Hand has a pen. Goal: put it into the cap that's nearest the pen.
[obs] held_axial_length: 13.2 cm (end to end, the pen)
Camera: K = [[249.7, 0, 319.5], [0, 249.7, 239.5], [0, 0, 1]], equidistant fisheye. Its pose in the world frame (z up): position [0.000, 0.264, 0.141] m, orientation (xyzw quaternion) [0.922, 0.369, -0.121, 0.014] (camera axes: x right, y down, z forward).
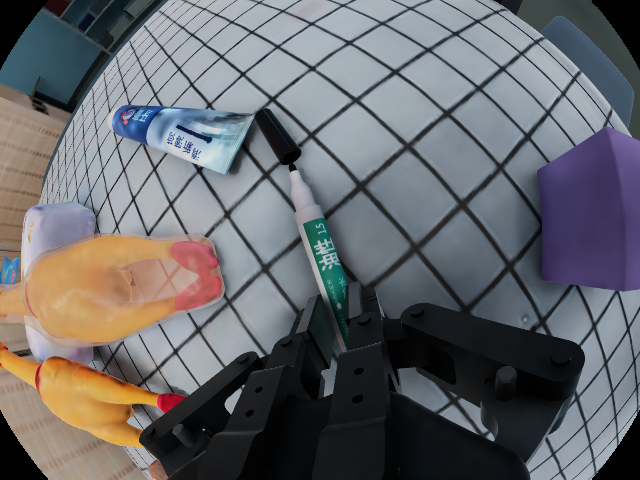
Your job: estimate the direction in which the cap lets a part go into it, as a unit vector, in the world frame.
[-0.97, 0.24, 0.00]
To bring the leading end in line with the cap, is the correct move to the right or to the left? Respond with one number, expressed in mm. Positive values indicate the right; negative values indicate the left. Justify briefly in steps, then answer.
Leading end at (290, 162), cap at (291, 157)
Gap along the axis ≈ 4.0 mm
Pushed straight in, it lands at (287, 157)
Its miss has a component of 3.3 px to the left
Scale that way ≈ 1.67 px/mm
Offset = 3.3 / 1.67 = 2.0 mm
So: 2.0
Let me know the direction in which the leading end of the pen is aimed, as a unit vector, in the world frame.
[-0.90, 0.44, -0.02]
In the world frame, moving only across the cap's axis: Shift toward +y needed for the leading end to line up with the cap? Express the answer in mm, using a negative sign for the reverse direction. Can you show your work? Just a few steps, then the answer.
Move to the right ≈ 2.0 mm, along [0.24, 0.97, -0.09]
Move further from the camera ≈ 2.2 mm, along [-0.02, -0.08, -1.00]
y: 2.0 × 0.97 + 2.2 × -0.08 = 1.8 mm
So: 1.8
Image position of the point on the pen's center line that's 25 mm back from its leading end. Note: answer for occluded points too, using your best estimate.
(303, 199)
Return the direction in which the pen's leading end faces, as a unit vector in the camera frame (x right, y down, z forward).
[-0.33, -0.93, 0.16]
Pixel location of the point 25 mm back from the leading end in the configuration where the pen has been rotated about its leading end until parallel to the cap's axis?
(312, 195)
